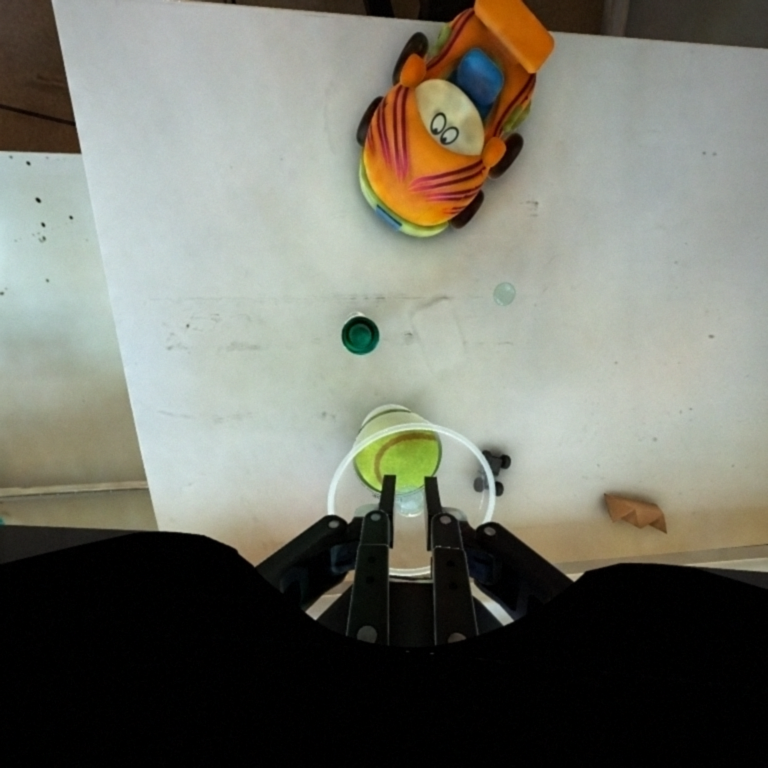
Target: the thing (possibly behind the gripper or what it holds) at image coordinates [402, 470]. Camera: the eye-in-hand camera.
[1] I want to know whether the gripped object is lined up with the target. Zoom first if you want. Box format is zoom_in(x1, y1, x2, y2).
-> zoom_in(350, 420, 450, 520)
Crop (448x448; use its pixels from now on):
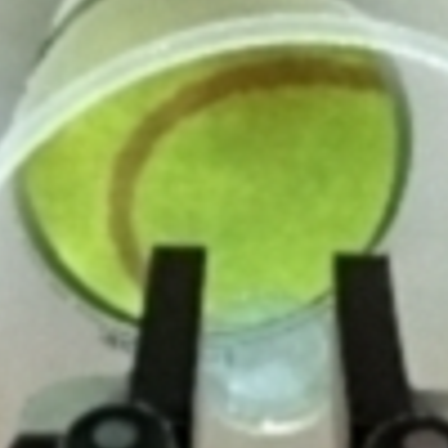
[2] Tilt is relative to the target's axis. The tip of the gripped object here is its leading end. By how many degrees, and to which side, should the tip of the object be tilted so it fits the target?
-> 10° to the left
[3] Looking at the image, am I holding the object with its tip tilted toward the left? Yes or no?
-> No
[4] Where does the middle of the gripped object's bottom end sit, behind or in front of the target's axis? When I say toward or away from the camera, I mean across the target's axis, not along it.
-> Behind
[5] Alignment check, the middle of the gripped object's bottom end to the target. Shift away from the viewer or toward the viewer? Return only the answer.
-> Toward
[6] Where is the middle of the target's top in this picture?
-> (237, 227)
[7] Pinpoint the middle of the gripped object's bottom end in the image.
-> (265, 349)
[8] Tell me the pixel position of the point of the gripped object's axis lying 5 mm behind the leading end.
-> (265, 372)
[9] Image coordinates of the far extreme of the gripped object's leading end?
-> (284, 411)
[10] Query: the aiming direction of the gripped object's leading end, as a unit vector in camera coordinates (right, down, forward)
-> [0.08, -0.26, 0.96]
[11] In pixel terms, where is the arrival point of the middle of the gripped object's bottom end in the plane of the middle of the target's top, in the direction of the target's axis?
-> (235, 248)
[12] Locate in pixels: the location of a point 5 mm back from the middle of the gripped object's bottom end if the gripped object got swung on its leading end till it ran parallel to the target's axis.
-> (272, 371)
